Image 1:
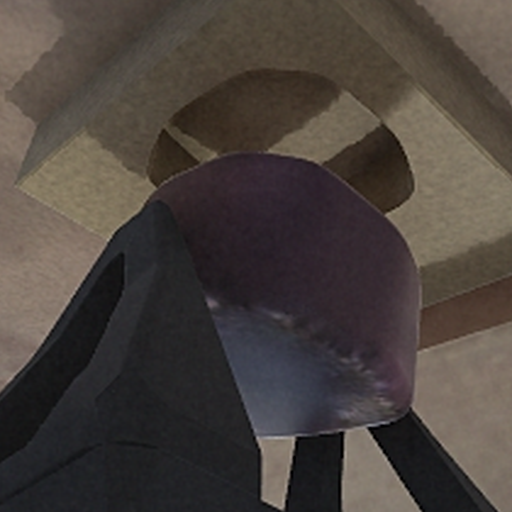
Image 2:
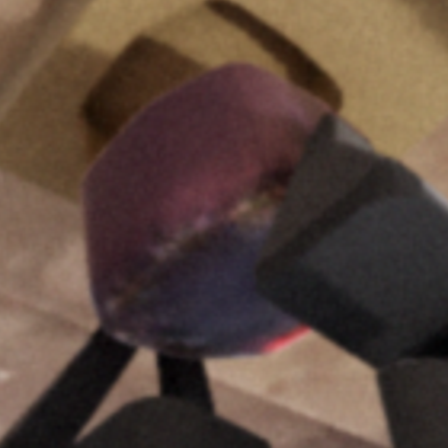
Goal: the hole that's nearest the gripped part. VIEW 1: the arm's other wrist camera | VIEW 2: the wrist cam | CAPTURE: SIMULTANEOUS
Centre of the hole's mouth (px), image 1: (276, 179)
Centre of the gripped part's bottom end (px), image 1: (273, 247)
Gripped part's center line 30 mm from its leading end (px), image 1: (247, 359)
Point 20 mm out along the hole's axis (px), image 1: (272, 239)
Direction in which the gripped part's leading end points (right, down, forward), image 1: [0.22, -0.77, 0.60]
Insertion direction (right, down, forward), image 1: [0.09, -0.76, 0.64]
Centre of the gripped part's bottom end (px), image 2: (229, 171)
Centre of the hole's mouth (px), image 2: (215, 121)
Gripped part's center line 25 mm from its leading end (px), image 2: (255, 249)
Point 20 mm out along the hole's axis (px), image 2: (229, 165)
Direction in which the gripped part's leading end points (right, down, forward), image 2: [-0.26, -0.73, 0.63]
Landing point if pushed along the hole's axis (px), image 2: (213, 120)
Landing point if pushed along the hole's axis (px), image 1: (278, 178)
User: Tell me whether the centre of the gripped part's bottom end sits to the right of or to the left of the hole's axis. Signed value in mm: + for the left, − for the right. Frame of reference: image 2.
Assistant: 0
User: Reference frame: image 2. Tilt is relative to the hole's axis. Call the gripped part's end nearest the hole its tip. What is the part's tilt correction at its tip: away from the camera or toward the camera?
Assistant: The tip needs 8° away from the camera.
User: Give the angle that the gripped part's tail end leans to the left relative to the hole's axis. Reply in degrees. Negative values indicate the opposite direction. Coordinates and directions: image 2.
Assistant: -1
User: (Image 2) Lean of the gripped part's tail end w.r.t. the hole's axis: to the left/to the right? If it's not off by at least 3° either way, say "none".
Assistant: none
